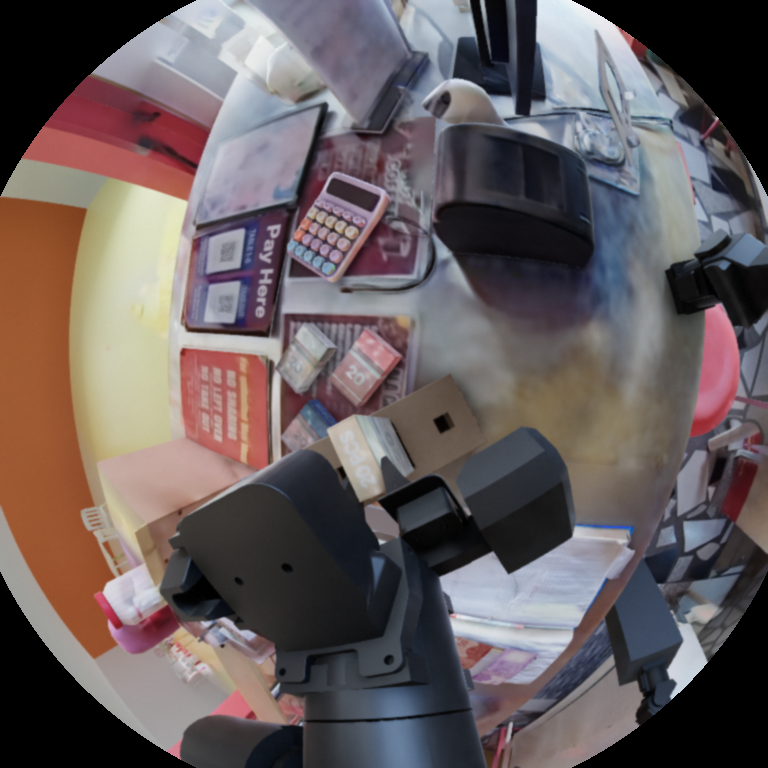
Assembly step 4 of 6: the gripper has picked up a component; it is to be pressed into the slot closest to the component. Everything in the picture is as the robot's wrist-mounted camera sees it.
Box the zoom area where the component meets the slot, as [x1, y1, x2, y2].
[320, 390, 440, 510]
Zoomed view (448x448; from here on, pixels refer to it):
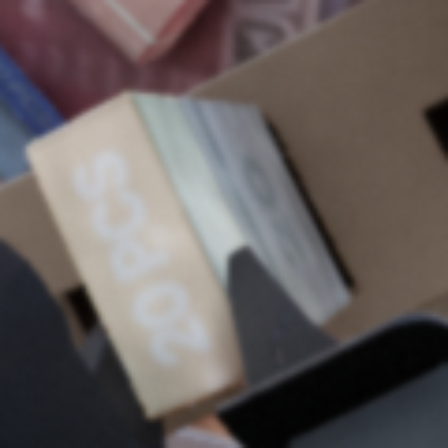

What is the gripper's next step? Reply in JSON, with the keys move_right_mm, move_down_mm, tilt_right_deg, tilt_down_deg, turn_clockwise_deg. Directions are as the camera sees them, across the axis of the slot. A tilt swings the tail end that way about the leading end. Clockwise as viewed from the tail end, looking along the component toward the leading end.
{"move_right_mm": 2.5, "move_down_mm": 0.0, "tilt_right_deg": 13, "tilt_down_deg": -4, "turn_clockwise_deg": -1}

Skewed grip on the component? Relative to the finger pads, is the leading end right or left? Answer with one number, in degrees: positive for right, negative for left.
3

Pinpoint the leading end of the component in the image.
[263, 222]

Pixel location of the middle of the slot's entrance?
[274, 222]

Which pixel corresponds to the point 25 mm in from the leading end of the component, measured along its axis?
[234, 231]

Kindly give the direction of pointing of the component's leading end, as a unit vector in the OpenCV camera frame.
[0.28, 0.14, 0.95]

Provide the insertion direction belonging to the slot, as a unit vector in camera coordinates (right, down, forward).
[0.05, 0.21, 0.98]

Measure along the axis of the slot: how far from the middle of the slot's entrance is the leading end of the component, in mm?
Unclear when looking along the axis: about 17 to 47 mm. A look from the side would help.

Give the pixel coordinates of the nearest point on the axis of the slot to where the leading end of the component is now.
[273, 222]

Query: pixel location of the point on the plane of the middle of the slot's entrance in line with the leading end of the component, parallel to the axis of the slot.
[265, 222]
